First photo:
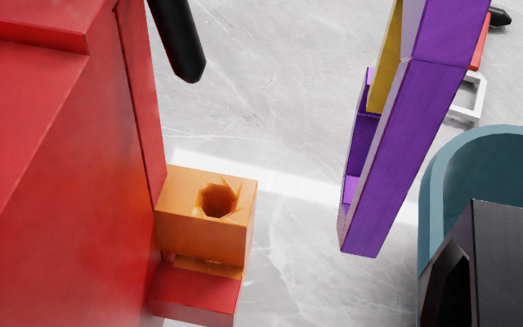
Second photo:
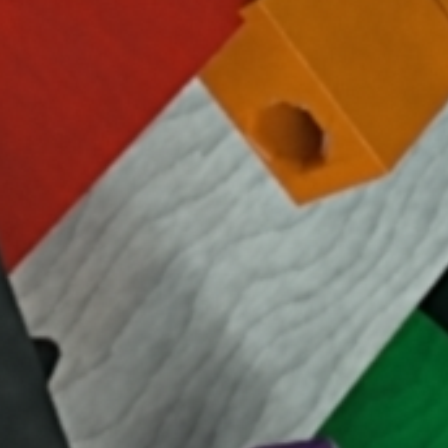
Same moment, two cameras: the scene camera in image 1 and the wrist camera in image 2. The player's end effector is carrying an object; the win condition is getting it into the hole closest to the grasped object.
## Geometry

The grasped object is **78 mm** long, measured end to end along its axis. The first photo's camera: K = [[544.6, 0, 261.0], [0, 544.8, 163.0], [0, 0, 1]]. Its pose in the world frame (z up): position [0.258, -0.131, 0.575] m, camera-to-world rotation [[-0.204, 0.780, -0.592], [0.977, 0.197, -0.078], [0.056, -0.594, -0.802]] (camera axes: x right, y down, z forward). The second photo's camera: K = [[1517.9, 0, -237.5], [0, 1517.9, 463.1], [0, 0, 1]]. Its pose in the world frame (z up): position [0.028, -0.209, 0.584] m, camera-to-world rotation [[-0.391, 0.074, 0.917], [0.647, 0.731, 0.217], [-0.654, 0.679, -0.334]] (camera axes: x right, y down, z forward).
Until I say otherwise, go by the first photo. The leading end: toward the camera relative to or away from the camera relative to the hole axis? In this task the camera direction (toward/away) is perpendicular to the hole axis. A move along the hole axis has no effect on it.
away
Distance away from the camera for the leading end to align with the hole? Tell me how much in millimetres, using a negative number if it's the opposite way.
-1.0
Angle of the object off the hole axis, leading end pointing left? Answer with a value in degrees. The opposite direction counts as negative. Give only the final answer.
-13
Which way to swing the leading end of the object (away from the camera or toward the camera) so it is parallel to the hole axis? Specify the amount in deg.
away, 7 deg
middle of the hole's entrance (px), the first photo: [216, 201]
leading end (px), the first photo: [194, 79]
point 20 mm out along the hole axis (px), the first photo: [215, 158]
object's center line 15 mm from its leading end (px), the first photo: [173, 18]
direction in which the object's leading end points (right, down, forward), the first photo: [0.17, 0.66, 0.73]
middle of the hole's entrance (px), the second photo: [287, 137]
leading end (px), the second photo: [52, 348]
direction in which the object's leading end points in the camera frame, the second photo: [0.77, -0.48, 0.42]
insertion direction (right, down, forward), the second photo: [0.65, -0.68, 0.33]
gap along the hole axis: 46.9 mm
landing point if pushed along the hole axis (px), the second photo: [266, 111]
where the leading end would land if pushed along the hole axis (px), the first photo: [201, 199]
